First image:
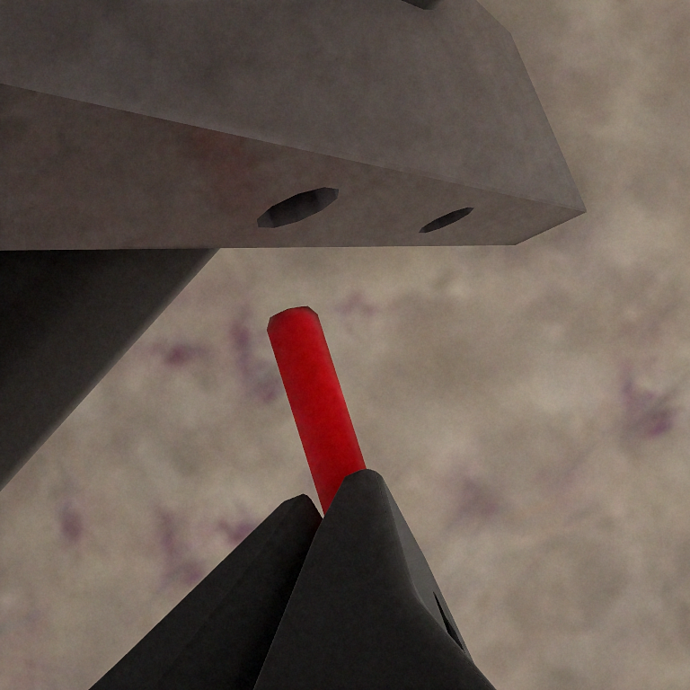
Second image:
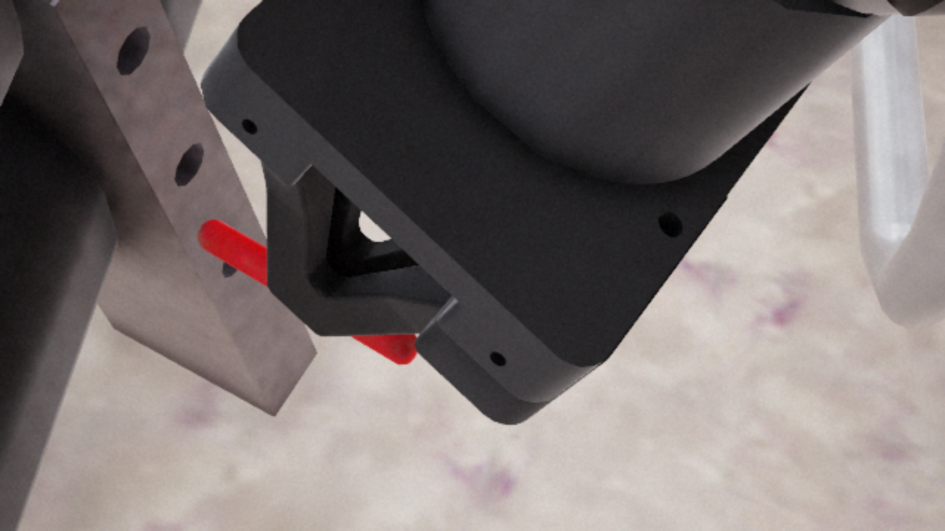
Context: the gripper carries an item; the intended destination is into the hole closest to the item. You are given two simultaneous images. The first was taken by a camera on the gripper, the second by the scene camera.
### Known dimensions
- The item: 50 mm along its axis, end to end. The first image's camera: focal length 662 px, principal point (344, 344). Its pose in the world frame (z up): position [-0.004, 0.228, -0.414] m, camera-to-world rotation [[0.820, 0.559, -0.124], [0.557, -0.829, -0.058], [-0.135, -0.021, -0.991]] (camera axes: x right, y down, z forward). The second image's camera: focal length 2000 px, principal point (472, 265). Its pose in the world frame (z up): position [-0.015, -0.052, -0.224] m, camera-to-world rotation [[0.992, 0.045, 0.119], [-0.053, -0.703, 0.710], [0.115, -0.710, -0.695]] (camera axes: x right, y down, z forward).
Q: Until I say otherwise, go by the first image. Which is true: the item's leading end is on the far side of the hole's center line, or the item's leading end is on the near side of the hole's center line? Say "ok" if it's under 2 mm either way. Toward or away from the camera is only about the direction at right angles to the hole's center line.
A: far side
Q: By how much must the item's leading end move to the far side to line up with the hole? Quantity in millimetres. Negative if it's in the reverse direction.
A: -8
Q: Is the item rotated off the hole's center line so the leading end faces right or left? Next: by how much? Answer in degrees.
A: right, 4°
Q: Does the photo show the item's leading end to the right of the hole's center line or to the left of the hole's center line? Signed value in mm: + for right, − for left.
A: -5
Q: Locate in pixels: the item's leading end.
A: (287, 308)
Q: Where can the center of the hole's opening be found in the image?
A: (298, 208)
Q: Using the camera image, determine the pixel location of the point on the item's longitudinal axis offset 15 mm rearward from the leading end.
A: (327, 434)
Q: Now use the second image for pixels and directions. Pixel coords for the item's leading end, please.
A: (203, 229)
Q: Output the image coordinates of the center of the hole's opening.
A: (189, 164)
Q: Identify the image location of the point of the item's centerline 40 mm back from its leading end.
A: (372, 329)
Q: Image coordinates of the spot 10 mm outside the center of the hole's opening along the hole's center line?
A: (232, 186)
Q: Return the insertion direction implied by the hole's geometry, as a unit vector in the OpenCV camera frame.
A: [-0.85, -0.43, 0.30]
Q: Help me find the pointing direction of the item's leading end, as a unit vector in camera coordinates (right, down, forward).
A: [-0.82, -0.46, 0.35]
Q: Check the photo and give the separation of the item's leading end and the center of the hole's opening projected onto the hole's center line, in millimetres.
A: 8 mm
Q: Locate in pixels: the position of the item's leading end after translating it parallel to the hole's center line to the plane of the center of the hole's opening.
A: (169, 211)
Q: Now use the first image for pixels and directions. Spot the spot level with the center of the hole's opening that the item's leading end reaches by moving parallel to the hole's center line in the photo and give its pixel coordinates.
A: (262, 244)
